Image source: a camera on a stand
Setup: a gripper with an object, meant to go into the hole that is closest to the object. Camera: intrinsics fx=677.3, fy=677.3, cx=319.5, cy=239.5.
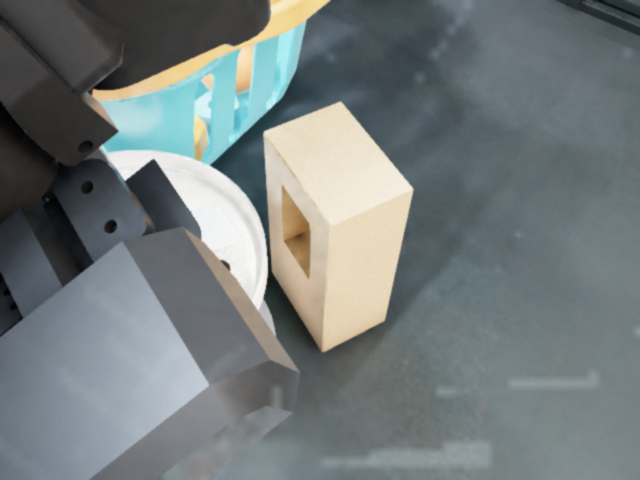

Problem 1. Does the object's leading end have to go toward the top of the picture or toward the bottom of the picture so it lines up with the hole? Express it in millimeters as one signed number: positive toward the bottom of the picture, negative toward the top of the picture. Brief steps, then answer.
Leading end at (233, 252), hole at (295, 233)
Gap along the axis ≈ 25.0 mm
Pushed straight in, it lands at (291, 227)
Its miss has a component of 7.9 px toward the top of the picture
Scale that way ≈ 2.56 px/mm
Offset = 7.9 / 2.56 = 3.1 mm
So: 3.1

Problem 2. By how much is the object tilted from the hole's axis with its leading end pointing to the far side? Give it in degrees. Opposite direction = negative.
6

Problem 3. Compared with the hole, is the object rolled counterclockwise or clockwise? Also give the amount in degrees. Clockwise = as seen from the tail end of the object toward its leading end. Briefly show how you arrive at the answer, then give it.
Across its leading end, its midline runs from (221, 234) to (246, 271)
Matched to the hole, that would run from (221, 233) to (246, 273)
So it's rolled about 6° counterclockwise
So: Counterclockwise, 6 degrees

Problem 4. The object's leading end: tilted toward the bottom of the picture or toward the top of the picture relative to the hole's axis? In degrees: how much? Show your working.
Leading end at (233, 252)
10 mm back along its center line: (209, 261)
If it were straight, that would be at (209, 263)
The difference has a component of 1.6 px toward the top of the picture
At about 2.66 px/mm, that's 1.6 / 2.66 = 0.6 mm
Its tail end leans asin(0.6 / 10) = 3° that way, so its leading end points toward the bottom of the picture
So: Down, 3 degrees

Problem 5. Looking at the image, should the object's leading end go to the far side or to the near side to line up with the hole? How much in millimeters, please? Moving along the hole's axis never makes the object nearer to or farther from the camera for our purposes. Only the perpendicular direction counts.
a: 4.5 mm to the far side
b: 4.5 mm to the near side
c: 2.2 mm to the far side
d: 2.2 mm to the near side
d

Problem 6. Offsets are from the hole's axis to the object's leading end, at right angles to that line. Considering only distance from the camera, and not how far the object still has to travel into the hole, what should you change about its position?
Move it closer to the camera
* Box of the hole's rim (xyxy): [281, 182, 311, 281]
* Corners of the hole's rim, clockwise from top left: (281, 182), (311, 226), (309, 281), (283, 240)
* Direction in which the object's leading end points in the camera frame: [0.86, -0.33, 0.39]
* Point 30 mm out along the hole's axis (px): (226, 265)
